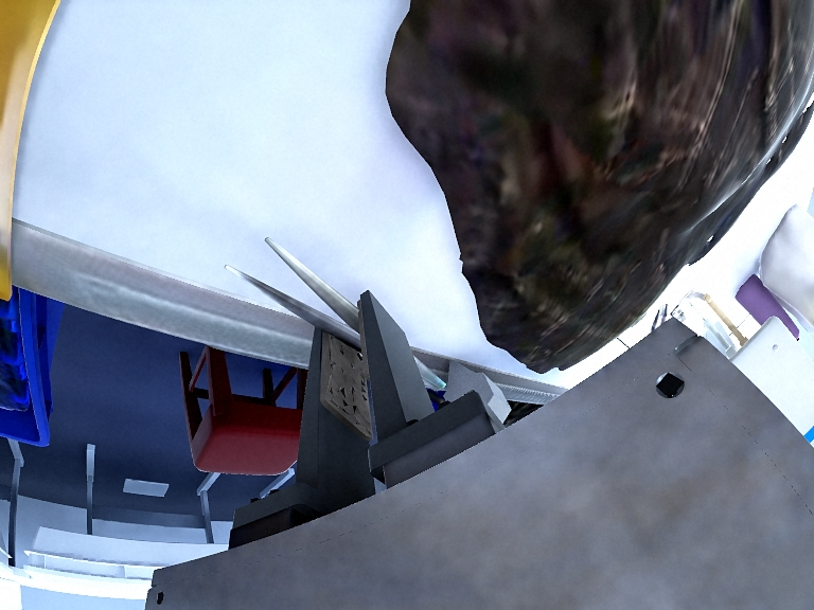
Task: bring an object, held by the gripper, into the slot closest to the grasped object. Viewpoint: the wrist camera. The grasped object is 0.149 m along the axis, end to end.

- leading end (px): [440, 387]
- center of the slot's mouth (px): [467, 395]
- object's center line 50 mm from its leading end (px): [401, 361]
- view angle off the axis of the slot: 26 degrees
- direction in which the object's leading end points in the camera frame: [0.45, 0.43, 0.79]
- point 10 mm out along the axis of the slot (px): [462, 391]
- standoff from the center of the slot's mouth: 24.3 mm
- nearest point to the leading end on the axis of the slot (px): [453, 384]
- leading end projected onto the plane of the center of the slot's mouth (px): [456, 398]
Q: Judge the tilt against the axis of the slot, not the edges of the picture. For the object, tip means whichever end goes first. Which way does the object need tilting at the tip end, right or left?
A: Right
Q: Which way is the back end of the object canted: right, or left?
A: It's canted right.
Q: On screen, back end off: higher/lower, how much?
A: Lower, 2°
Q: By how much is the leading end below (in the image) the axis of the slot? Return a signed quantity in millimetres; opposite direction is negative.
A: 0.6
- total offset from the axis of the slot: 7.8 mm
